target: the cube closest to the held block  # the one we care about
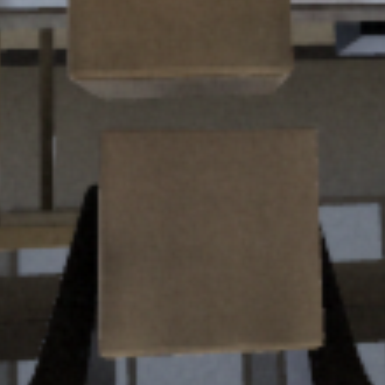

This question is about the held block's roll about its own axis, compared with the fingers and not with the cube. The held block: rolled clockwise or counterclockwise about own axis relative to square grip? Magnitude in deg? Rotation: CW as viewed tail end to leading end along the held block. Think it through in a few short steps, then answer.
Across its leading end, its midline runs from (101,134) to (295,133)
Square in the fingers, that would run from (102,135) to (297,133)
So it's rolled about 6° clockwise
Answer: clockwise, 6°
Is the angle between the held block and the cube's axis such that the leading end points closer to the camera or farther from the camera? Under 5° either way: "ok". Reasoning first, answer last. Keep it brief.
If it were straight, the held block would be seen about 87° from end-on
It's seen about 87° from end-on
Its tail end leans 87 - 87 = 0°
Answer: ok
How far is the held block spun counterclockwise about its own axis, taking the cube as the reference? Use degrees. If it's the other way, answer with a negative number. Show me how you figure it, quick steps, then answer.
Across its leading end, its midline runs from (101,134) to (295,133)
Matched to the cube, that would run from (102,135) to (297,133)
So it's rolled about 5° clockwise
Answer: -5
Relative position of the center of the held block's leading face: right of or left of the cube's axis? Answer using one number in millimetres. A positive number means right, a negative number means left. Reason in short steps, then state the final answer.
Leading end at (200,134), cube at (184,89)
Gap along the axis ≈ 6.4 mm
Pushed straight on, it lands at (199,92)
Its miss has a component of 14.9 px right
Scale that way ≈ 6.76 px/mm
Offset = 14.9 / 6.76 = 2.2 mm
Answer: +2.2
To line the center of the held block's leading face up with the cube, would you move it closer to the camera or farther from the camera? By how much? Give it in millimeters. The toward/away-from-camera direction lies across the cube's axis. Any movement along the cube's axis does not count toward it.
Can't tell exactly from this view: somewhere between 15.0 mm closer and 4.0 mm farther. I'd look again from closer, or from another side.
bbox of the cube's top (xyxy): [65, 73, 296, 101]
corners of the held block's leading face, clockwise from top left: (97,128), (318,127), (278,138), (104,139)
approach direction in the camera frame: [-0.03, -0.99, 0.13]
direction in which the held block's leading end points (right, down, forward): [-0.01, -0.99, 0.13]
